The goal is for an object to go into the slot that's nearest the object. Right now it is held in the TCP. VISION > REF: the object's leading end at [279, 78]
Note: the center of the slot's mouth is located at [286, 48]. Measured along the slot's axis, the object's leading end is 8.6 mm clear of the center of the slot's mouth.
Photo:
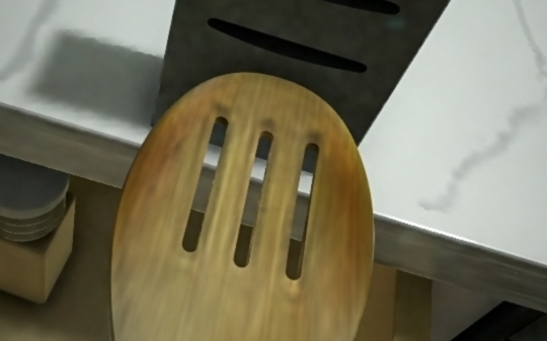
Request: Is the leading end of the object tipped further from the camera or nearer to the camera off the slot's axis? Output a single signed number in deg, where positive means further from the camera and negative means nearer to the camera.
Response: -1
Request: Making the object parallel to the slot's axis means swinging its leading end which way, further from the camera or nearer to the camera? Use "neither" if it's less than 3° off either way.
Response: neither
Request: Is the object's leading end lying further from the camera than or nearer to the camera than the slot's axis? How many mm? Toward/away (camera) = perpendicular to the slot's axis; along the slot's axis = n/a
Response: further, 3.5 mm
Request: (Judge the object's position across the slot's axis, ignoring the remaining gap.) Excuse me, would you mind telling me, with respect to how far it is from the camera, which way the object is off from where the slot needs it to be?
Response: Too far from the camera
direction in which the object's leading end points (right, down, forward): [0.17, -0.78, 0.60]
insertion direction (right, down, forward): [0.17, -0.77, 0.61]
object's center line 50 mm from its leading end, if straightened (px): [247, 233]
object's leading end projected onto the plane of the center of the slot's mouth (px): [284, 56]
